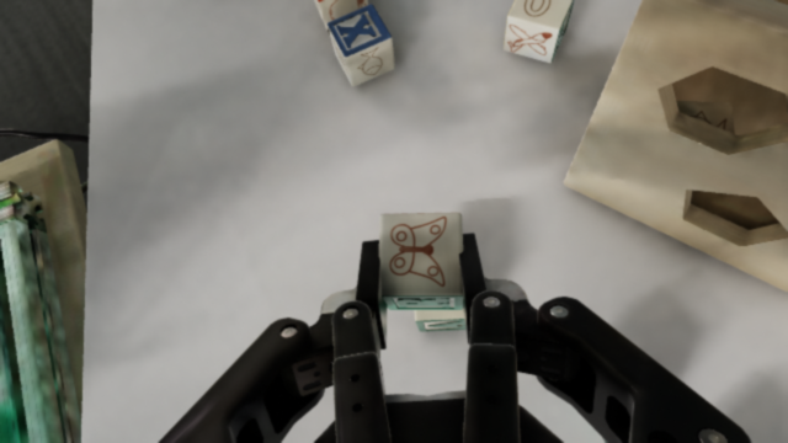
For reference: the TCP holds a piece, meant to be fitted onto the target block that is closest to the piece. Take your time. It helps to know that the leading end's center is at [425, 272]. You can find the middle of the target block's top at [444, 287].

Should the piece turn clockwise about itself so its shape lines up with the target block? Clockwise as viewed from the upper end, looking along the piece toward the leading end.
no

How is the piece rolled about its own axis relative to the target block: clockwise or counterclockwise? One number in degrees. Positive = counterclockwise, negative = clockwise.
-2

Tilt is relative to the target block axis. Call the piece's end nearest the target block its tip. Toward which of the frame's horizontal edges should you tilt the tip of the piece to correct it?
Toward the bottom edge

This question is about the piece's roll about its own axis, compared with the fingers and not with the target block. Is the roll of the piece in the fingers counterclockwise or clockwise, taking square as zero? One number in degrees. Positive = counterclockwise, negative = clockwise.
-4

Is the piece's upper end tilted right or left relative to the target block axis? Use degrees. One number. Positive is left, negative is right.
-1

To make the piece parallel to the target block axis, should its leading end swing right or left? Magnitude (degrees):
1° right

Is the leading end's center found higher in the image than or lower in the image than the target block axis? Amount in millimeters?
2.6 mm lower

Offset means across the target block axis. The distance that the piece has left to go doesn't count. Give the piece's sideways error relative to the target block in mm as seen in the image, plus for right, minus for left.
-7.0 mm

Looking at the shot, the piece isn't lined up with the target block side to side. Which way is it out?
Left
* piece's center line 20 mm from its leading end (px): [422, 260]
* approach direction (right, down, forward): [0.12, 0.36, 0.93]

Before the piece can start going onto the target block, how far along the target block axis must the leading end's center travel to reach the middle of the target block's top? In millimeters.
Unclear from nearly end-on: probably 16 to 42 mm. A side view would help.
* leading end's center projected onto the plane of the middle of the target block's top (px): [429, 293]
